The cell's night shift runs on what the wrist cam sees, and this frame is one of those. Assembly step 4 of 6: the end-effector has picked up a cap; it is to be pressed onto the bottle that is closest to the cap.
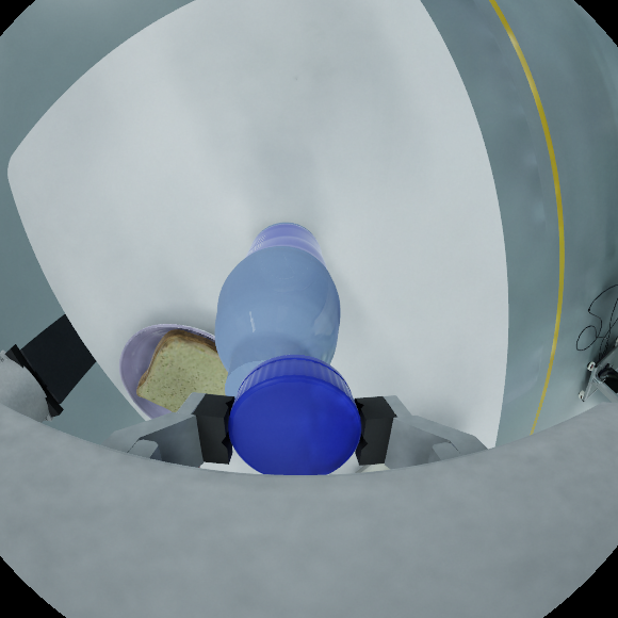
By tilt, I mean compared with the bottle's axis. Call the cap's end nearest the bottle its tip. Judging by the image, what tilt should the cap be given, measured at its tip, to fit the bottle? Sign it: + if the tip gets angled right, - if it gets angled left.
-2°
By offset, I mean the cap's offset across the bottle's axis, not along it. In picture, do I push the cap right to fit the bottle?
No
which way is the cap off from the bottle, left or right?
right
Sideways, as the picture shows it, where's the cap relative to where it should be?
Too far right
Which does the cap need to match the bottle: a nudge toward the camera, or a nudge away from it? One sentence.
It needs a nudge away from the camera.
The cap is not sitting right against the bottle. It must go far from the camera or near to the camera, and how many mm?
Far from the camera, by 2 mm.
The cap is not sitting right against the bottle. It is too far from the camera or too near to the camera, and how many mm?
Too near to the camera, by 2 mm.
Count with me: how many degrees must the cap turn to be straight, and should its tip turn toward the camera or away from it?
17 degrees, toward the camera.
